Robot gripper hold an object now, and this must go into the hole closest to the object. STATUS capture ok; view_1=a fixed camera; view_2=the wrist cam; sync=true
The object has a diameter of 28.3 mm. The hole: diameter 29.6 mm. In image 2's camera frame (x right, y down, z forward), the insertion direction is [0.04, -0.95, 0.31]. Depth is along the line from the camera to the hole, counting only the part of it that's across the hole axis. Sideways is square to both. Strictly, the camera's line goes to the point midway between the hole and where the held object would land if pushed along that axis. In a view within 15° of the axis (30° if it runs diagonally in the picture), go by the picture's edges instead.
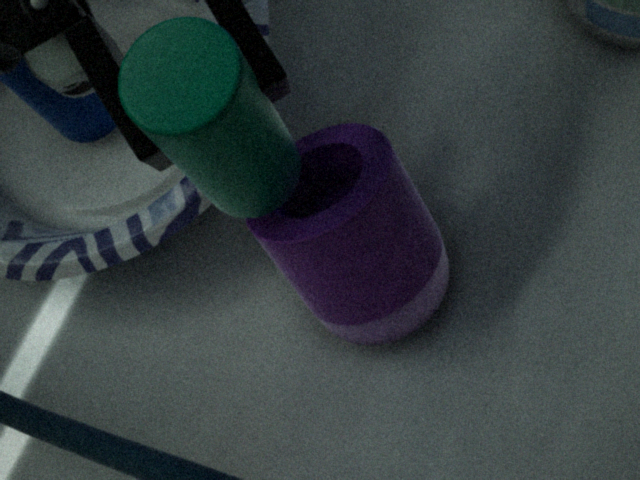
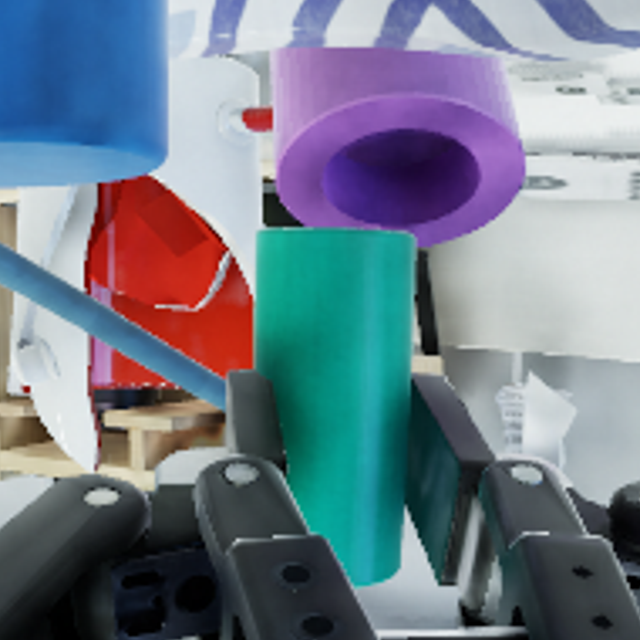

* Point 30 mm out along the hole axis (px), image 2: (415,321)
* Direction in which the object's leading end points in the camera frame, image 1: [0.19, 0.27, 0.94]
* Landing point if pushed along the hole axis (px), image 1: (275,202)
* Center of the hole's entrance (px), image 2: (401,180)
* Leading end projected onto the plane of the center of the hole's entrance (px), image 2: (331,171)
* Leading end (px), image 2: (335,230)
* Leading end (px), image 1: (252,170)
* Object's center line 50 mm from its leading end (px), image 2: (327,509)

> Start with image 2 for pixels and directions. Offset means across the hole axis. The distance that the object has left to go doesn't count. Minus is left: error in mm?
-12.7 mm

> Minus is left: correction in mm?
12.7 mm

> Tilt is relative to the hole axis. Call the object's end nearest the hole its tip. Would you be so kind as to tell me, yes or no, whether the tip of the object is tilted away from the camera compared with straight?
No

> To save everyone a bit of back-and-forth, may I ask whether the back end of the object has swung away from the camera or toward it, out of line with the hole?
Away
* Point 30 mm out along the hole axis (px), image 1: (264,100)

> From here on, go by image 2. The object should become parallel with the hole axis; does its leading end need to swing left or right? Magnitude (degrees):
Left, 6°

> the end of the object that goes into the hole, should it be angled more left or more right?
left
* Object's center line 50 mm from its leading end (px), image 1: (193,94)

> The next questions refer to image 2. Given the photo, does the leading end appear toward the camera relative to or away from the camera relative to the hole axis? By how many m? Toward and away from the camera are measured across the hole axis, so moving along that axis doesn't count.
Toward, 0.0042 m

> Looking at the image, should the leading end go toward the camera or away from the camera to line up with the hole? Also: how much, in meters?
Away, 0.0042 m
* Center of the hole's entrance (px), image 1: (315,179)
